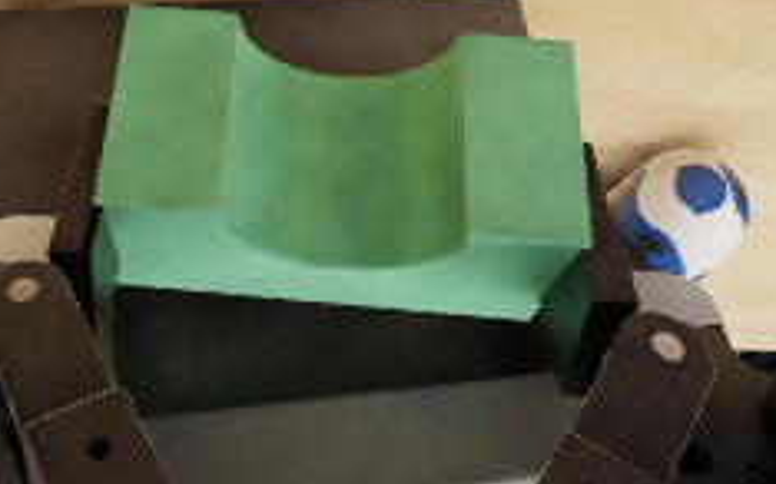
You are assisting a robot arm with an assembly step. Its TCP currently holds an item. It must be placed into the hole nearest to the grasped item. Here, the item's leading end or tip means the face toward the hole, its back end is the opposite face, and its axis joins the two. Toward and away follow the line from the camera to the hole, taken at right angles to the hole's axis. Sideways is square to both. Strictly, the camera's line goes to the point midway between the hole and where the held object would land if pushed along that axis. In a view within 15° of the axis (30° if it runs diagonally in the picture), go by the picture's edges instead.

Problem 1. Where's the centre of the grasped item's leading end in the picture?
[326, 207]

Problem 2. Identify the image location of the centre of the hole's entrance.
[324, 280]

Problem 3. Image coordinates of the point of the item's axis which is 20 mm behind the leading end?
[336, 161]

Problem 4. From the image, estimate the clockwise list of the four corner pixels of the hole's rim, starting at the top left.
[104, 192], [498, 162], [555, 372], [116, 421]

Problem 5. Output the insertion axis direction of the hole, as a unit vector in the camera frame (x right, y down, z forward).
[-0.10, 0.53, 0.84]

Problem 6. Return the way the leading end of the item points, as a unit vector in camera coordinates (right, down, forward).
[-0.03, 0.53, 0.85]

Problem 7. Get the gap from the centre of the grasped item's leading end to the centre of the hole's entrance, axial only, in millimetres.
5.7

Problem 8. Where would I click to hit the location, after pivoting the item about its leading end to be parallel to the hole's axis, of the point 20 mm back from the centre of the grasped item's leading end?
[345, 161]

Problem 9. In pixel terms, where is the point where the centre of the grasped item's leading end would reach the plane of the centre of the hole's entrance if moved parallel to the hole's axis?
[322, 218]

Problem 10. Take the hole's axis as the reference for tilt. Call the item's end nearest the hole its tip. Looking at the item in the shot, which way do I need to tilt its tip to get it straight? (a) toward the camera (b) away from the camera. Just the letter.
a

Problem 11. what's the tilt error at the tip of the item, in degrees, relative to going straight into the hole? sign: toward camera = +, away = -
-2°

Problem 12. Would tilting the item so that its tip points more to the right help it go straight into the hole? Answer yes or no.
no

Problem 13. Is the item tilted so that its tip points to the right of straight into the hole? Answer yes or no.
yes

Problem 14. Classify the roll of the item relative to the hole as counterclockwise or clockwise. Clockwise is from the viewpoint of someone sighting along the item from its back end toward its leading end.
Clockwise

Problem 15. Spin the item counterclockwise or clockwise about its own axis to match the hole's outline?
Counterclockwise

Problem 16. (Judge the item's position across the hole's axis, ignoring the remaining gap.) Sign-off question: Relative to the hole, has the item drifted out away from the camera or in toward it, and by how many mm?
Out away from the camera, 11.0 mm

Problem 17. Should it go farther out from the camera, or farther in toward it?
Farther in toward the camera, 11.0 mm.
